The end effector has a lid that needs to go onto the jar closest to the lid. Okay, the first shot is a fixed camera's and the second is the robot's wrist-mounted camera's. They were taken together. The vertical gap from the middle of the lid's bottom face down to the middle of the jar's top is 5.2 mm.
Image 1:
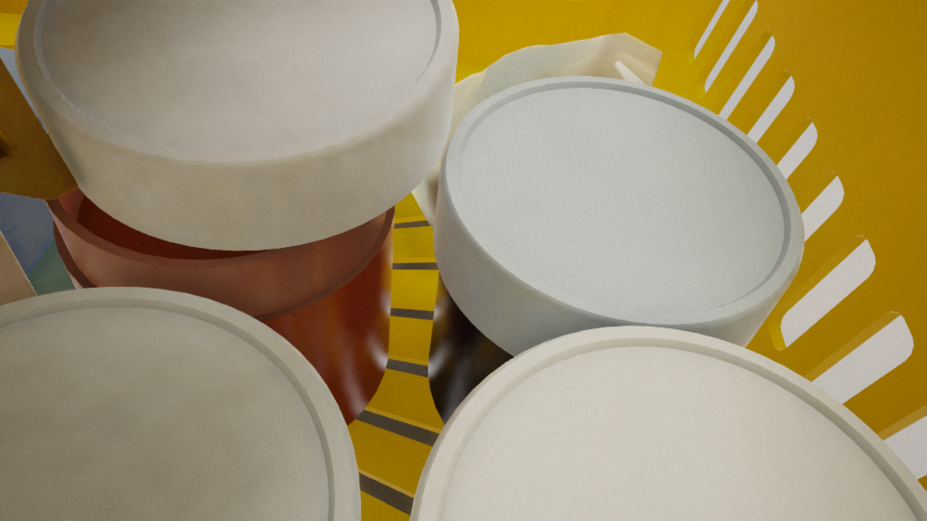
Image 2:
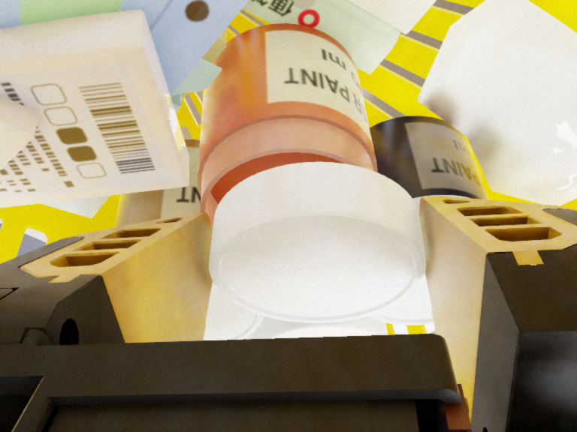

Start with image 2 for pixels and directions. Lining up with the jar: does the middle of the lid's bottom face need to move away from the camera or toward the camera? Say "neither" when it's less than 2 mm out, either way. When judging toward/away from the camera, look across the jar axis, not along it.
neither
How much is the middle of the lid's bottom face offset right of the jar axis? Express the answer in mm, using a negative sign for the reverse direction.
6.6
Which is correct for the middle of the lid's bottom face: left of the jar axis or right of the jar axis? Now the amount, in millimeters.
6.6 mm right
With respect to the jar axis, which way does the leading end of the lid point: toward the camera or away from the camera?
Toward
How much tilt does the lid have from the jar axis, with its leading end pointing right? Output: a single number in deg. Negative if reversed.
4
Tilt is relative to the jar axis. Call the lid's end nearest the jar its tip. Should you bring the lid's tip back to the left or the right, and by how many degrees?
The left, 4°
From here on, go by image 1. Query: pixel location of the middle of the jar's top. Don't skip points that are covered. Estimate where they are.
[222, 141]
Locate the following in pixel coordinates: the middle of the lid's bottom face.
[263, 101]
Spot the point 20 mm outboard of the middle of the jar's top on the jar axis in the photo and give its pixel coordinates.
[198, 16]
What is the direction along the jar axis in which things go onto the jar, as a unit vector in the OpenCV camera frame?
[-0.10, 0.66, 0.75]
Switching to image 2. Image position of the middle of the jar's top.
[289, 212]
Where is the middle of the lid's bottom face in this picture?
[315, 228]
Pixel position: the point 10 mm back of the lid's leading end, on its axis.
[316, 260]
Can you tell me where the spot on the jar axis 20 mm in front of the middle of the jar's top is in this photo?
[294, 273]
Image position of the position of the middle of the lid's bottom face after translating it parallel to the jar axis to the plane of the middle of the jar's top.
[314, 213]
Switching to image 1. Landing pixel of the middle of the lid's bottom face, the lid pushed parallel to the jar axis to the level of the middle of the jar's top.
[267, 130]
